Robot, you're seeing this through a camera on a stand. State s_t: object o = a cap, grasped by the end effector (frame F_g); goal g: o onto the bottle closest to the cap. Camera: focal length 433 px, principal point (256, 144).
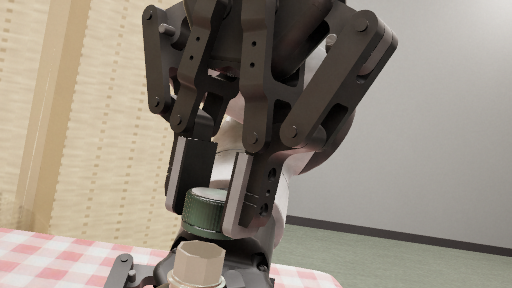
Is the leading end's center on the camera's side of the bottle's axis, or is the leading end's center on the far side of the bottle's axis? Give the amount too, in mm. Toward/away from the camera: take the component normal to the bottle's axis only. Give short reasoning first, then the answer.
Leading end at (211, 229), bottle at (201, 249)
Gap along the axis ≈ 11.6 mm
Pushed straight on, it lands at (207, 252)
Its miss has a component of 2.4 px towards the camera
Scale that way ≈ 0.74 px/mm
Offset = 2.4 / 0.74 = 3.2 mm
Final answer: 3.2 mm to the camera's side

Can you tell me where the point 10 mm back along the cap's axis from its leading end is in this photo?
(215, 209)

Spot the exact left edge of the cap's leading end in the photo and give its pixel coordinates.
(180, 224)

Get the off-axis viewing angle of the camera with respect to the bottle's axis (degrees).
70

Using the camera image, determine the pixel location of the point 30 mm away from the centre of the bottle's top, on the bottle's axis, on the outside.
(211, 189)

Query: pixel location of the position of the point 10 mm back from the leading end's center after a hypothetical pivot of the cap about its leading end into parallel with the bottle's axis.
(214, 209)
